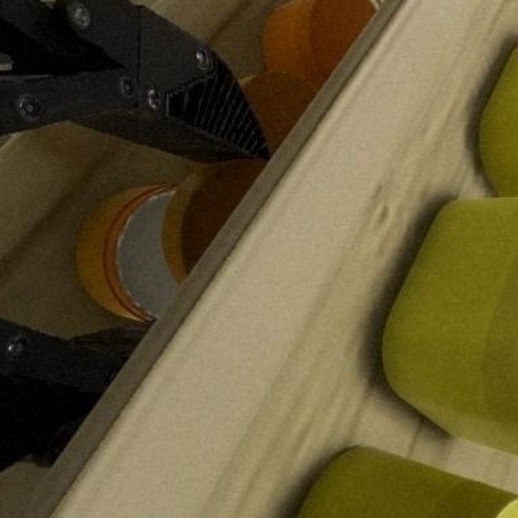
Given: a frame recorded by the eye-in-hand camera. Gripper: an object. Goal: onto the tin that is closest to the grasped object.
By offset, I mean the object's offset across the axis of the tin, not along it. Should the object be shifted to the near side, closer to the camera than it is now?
Yes
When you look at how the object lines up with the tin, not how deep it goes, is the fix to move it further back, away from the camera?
No
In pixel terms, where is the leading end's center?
[237, 236]
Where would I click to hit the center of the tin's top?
[192, 255]
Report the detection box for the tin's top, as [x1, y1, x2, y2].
[115, 185, 253, 326]
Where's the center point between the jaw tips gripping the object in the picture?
[238, 236]
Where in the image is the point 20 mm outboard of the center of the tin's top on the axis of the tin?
[223, 258]
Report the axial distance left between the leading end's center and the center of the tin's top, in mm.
18 mm
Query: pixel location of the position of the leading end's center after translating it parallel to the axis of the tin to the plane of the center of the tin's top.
[209, 235]
